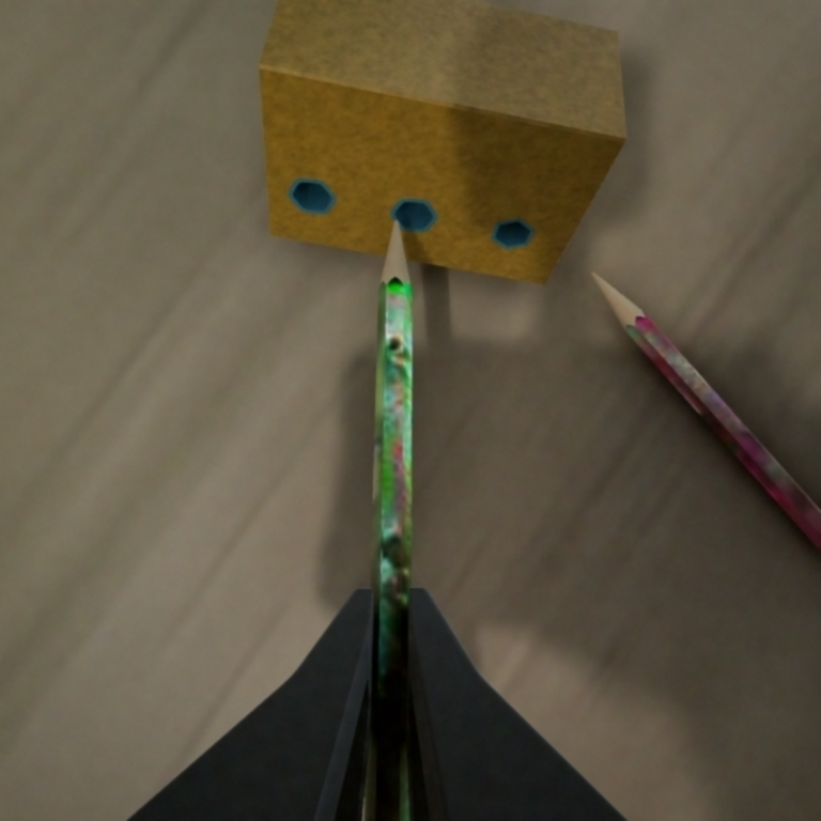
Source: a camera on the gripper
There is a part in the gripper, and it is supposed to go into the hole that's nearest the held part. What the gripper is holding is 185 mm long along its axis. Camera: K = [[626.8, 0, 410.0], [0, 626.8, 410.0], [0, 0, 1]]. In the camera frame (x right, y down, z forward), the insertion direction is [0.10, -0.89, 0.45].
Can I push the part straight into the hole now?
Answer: Not yet. Tilt the part's tail end 6 deg left and 3 deg towards the camera, pivoting on its leading end. Shift the part 4 mm right and 4 mm away from the camera. Then guide it straight in.
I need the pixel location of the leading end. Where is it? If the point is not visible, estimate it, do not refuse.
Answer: (396, 221)
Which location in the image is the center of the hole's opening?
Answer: (414, 215)
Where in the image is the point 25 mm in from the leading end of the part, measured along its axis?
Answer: (395, 312)
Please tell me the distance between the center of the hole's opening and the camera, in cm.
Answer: 16.3 cm
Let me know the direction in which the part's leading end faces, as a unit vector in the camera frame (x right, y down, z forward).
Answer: [0.00, -0.92, 0.39]
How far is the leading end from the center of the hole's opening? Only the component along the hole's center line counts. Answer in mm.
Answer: 6 mm
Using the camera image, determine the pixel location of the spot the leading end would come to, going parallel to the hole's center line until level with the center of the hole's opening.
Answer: (399, 201)
